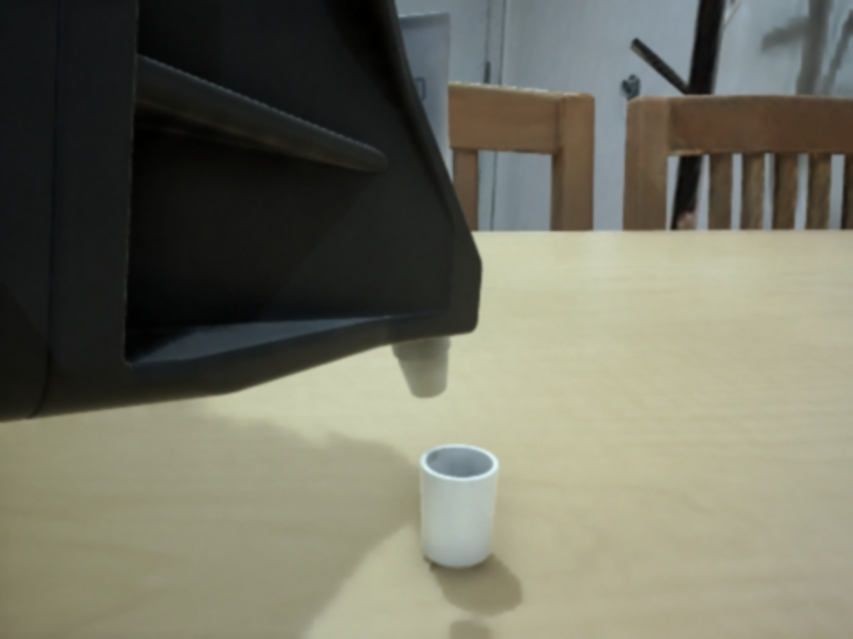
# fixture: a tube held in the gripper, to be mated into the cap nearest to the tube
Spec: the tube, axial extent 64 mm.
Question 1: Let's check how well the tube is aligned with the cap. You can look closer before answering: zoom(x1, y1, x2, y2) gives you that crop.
zoom(300, 310, 530, 540)
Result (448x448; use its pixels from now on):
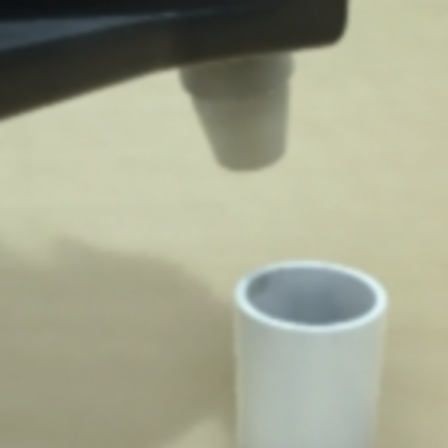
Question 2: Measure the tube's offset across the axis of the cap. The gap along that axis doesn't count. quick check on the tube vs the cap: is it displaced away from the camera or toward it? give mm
toward the camera, 2.8 mm
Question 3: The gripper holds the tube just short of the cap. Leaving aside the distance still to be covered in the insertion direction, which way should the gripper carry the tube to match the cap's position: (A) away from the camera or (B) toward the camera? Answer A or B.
A
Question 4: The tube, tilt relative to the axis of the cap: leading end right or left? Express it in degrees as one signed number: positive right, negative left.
9
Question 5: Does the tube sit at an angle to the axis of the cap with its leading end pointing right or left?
right
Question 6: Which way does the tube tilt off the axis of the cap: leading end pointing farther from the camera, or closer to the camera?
farther
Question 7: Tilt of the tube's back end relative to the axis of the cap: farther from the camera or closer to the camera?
closer
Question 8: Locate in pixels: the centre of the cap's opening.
[311, 294]
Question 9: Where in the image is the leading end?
[251, 156]
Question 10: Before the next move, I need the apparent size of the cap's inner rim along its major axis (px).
131 px
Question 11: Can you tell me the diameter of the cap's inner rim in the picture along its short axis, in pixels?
59 px
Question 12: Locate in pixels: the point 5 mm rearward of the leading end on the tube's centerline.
[244, 111]
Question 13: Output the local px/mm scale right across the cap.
10.2
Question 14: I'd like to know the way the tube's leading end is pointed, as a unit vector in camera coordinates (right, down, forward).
[0.13, 0.89, 0.44]
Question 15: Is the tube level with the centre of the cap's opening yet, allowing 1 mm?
no
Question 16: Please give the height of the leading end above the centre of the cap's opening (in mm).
15.5 mm
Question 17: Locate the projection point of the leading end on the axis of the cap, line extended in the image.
[318, 148]
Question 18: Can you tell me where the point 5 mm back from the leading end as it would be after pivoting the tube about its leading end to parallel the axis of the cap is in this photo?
[253, 106]
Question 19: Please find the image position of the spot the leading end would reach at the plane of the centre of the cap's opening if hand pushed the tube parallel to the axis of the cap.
[245, 304]
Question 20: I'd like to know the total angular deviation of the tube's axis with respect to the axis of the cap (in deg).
14°
